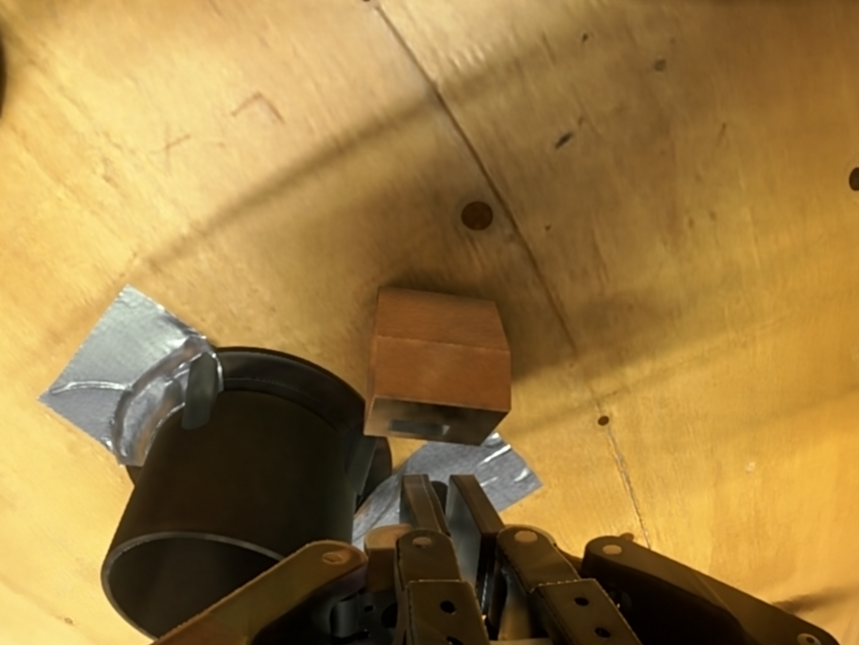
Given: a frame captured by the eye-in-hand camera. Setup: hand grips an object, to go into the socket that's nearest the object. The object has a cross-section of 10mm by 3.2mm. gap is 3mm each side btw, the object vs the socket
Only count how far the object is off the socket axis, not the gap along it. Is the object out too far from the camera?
Yes
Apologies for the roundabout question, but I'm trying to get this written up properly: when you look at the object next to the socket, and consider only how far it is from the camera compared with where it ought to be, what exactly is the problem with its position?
It's too far from the camera
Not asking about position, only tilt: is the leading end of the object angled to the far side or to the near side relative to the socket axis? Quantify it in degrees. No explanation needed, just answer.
1° to the far side
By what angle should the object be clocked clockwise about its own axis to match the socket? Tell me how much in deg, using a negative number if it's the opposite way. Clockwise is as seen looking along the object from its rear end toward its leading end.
12
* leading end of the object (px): (433, 481)
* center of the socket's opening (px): (419, 428)
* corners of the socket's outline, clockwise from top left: (394, 420), (450, 425), (443, 436), (389, 430)
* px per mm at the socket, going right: 3.5
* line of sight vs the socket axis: 70°
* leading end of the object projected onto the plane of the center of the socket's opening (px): (435, 435)
